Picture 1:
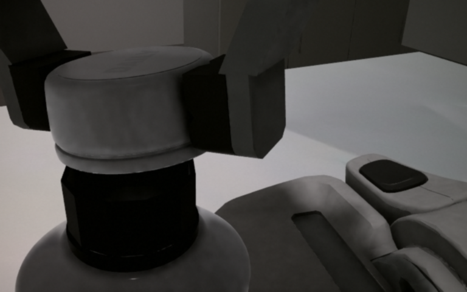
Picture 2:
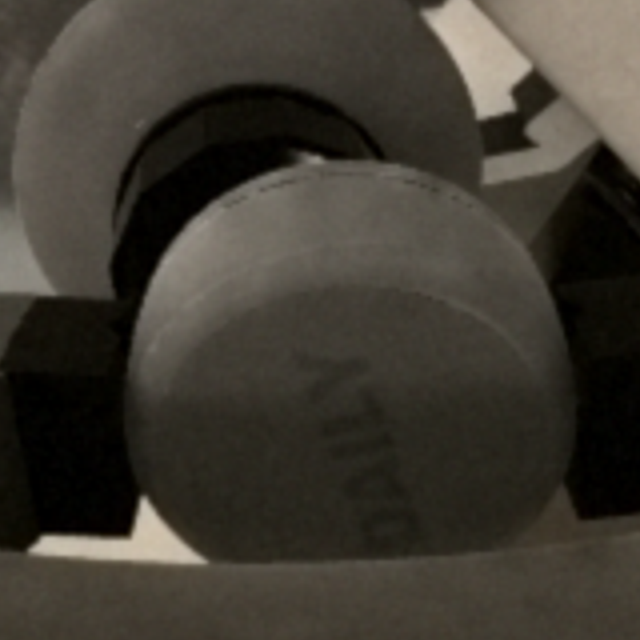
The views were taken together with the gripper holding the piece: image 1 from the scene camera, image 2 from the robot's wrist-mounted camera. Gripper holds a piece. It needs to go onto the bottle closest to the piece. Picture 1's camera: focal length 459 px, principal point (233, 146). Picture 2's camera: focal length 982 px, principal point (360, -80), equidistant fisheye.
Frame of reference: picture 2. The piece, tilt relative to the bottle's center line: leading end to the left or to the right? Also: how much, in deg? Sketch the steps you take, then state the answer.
Leading end at (346, 346)
10 mm back along its center line: (349, 400)
If it were straight, that would be at (364, 400)
The difference has a component of 13.9 px to the left
At about 11.19 px/mm, that's 13.9 / 11.19 = 1.2 mm
Its rear end leans asin(1.2 / 10) = 7° that way, so its leading end points to the right
=> right, 7 deg
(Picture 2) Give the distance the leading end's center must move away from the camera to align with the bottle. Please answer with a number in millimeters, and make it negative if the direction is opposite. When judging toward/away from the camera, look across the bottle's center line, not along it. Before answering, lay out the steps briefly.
Picture 2: leading end at (346, 346), bottle at (269, 284)
Picture 1: leading end at (144, 137), bottle at (130, 168)
Let g be the gap along the axis, d the offset away from picture 2's camera, and s the offset to the right in picture 2
s ≈ 6.1 mm
In picture 2 it looks 7.6 mm out along the axis: 0.45 g + 0.89 d - 0.06 s = 7.6
In picture 1 it looks 7.1 mm out along the axis: 0.88 g - 0.42 d - 0.23 s = 7.1
Solving: g = 11.2 mm, d = 3.3 mm
=> -3.3
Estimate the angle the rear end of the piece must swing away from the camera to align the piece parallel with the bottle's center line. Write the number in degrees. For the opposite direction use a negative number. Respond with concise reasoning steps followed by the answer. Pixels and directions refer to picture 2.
Leading end at (346, 346)
10 mm back along its center line: (349, 400)
If it were straight, that would be at (364, 400)
The difference has a component of 2.2 px nearer to the camera
At about 8.93 px/mm, that's 2.2 / 8.93 = 0.2 mm
Its rear end leans asin(0.2 / 10) = 1° that way, so its leading end points further from the camera
=> 1
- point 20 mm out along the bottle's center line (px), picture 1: (124, 96)
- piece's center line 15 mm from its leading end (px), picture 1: (133, 77)
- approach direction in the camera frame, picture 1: [-0.03, 0.90, 0.44]
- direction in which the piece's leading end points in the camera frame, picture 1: [0.08, 0.92, 0.39]
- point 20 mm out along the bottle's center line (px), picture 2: (288, 380)
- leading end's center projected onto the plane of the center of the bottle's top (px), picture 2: (330, 296)
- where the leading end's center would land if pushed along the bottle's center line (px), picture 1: (146, 178)
